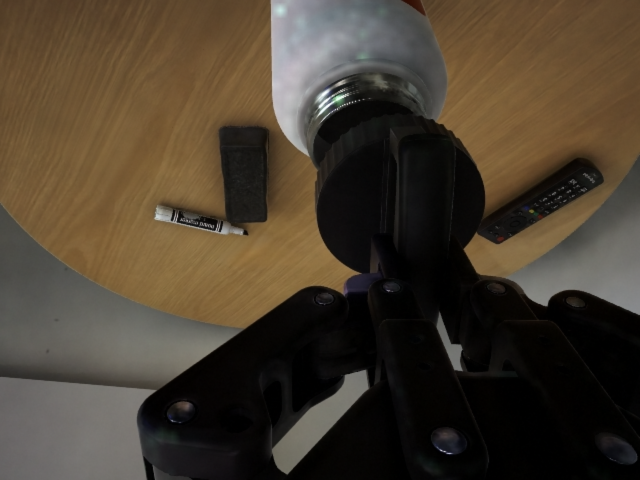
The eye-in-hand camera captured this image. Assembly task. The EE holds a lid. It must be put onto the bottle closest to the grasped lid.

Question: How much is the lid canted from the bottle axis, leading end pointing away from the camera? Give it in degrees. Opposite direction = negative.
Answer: 19
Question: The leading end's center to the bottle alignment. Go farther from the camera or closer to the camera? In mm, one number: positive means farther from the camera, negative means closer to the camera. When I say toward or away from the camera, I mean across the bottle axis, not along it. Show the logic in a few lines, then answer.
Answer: Leading end at [392, 188], bottle at [368, 147]
Gap along the axis ≈ 29.0 mm
Pushed straight on, it lands at [383, 143]
Its miss has a component of 0.6 px closer to the camera
Scale that way ≈ 1.54 px/mm
Offset = 0.6 / 1.54 = 0.4 mm
Answer: 0.4
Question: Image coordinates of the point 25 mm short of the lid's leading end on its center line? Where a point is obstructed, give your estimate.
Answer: [401, 219]
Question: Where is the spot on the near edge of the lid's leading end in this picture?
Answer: [377, 115]
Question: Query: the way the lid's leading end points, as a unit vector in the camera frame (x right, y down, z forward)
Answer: [-0.02, -0.57, 0.82]
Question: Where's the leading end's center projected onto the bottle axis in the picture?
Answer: [377, 192]
